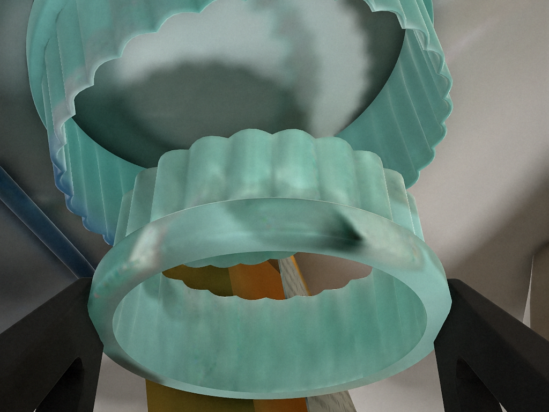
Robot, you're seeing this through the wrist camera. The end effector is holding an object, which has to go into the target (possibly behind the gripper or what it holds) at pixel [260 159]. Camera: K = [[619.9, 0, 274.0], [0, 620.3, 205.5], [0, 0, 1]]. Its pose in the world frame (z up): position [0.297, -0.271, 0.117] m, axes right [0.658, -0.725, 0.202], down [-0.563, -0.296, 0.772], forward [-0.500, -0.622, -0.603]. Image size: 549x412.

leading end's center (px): [268, 230]
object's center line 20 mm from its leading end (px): [269, 315]
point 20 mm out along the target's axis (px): [281, 237]
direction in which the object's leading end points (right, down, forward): [-0.02, -0.80, 0.60]
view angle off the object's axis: 55.3°
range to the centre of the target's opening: 12.8 cm
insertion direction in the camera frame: [-0.20, -0.77, 0.60]
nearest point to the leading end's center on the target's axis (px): [269, 193]
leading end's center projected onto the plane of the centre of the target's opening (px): [260, 197]

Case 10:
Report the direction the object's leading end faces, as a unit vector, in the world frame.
[0.14, -0.12, -0.98]

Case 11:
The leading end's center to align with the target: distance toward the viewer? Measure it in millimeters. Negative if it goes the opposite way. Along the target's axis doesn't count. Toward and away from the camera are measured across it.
+12.1

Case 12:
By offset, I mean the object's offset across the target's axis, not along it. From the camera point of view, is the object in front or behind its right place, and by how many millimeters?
Behind, 12.1 mm

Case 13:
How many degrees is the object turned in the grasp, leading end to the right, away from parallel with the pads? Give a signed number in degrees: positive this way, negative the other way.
-0.8

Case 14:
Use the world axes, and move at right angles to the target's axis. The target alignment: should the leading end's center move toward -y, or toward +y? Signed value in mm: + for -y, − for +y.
-8.0

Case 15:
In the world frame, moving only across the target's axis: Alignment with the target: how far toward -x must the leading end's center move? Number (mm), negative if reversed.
-9.3

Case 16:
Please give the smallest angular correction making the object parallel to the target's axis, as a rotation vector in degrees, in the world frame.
[7, 8, 0]

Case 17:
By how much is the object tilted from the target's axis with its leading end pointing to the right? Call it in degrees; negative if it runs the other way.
+10.6
